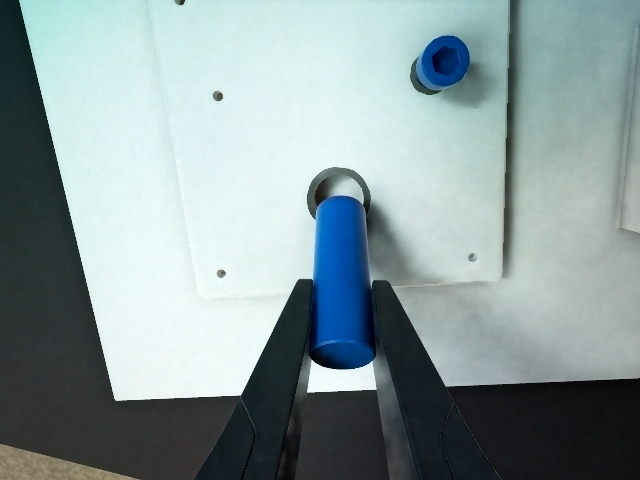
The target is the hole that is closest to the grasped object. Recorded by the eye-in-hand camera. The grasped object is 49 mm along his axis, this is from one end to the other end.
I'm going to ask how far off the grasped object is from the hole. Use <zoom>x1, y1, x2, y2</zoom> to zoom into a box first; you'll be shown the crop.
<zoom>150, 40, 530, 420</zoom>
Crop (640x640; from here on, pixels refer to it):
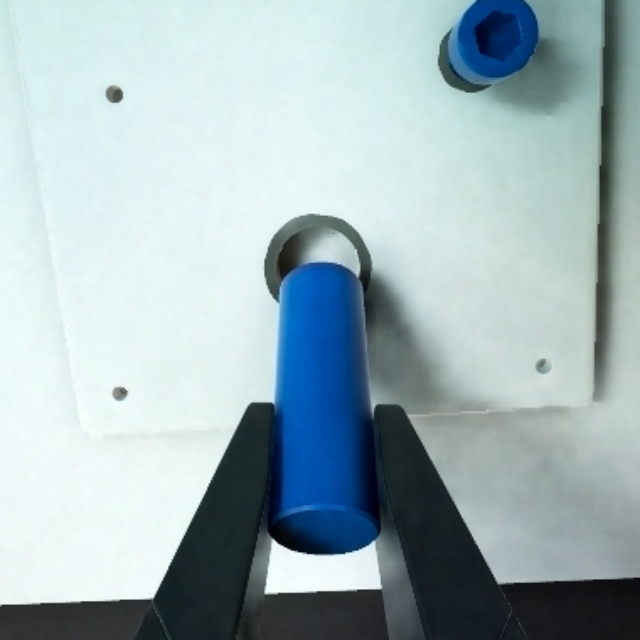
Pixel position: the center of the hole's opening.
[317, 269]
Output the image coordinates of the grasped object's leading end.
[320, 291]
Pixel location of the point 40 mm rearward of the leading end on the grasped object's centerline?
[323, 474]
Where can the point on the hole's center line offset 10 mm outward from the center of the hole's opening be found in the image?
[317, 275]
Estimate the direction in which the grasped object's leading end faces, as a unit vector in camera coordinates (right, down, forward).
[0.03, -0.74, 0.67]
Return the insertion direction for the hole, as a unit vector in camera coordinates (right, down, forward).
[0.05, -0.23, 0.97]
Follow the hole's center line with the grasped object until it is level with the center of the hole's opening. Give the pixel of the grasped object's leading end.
[320, 285]
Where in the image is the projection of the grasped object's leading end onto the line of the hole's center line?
[317, 273]
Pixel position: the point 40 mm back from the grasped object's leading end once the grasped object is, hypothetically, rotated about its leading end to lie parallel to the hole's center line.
[321, 339]
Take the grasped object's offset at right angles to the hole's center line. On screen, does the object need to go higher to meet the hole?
Yes
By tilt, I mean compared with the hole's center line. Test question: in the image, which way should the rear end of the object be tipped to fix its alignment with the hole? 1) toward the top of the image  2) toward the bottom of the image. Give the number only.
1
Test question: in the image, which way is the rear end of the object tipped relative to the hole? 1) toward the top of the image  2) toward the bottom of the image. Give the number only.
2
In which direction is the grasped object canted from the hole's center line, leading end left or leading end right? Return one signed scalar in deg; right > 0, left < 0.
-1
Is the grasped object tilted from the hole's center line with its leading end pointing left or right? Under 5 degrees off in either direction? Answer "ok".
ok
